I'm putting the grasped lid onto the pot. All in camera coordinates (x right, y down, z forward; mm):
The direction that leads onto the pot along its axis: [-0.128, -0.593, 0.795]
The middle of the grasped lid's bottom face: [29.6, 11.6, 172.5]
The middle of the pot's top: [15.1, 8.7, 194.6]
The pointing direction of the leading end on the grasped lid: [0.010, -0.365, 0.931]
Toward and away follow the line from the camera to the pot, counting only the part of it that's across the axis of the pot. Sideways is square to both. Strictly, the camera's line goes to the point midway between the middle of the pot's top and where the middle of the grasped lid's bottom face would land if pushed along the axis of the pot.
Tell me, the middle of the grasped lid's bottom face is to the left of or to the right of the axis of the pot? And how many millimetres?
14.8 mm right
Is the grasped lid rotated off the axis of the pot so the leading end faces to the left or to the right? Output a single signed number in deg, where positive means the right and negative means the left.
2
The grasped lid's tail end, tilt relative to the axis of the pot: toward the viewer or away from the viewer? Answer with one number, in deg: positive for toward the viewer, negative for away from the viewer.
17
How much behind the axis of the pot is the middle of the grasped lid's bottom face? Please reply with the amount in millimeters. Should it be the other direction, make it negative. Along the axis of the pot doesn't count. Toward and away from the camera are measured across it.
-6.5
